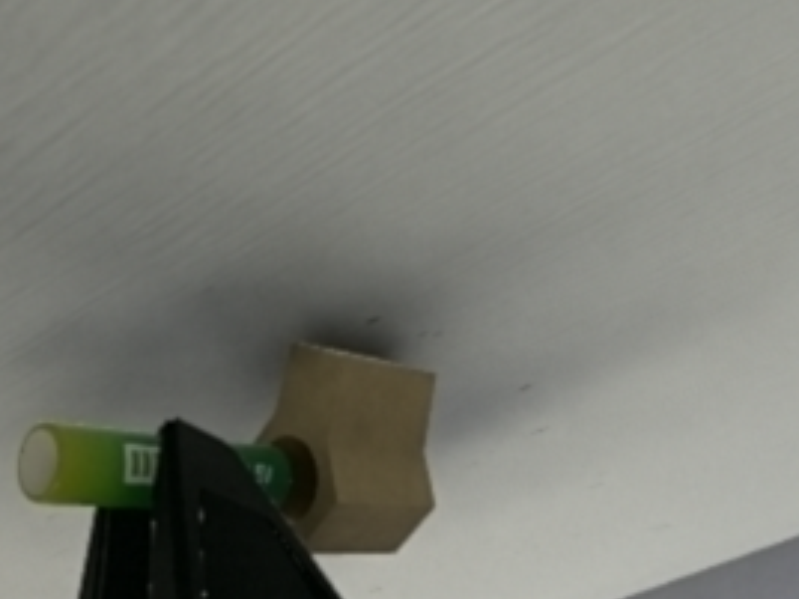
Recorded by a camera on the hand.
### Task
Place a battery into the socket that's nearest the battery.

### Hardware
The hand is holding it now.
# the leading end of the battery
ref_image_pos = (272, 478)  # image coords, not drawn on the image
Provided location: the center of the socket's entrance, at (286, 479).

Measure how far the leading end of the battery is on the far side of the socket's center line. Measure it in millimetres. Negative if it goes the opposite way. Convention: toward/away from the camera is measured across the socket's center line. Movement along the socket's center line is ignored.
-0.4

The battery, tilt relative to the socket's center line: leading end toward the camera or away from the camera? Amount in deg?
away, 5 degrees

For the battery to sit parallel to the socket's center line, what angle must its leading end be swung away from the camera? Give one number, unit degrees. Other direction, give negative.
-5

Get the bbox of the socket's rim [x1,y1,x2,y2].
[256, 435, 318, 525]

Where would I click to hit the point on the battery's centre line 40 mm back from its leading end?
(66, 464)

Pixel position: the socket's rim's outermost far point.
(256, 477)

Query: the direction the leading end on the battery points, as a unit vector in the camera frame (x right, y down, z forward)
[0.68, 0.20, 0.70]

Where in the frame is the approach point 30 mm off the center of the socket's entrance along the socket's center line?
(133, 470)

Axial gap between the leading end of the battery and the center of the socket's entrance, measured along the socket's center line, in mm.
3.4 mm

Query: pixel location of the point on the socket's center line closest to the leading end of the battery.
(271, 478)

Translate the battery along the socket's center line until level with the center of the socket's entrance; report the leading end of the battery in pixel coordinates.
(288, 479)
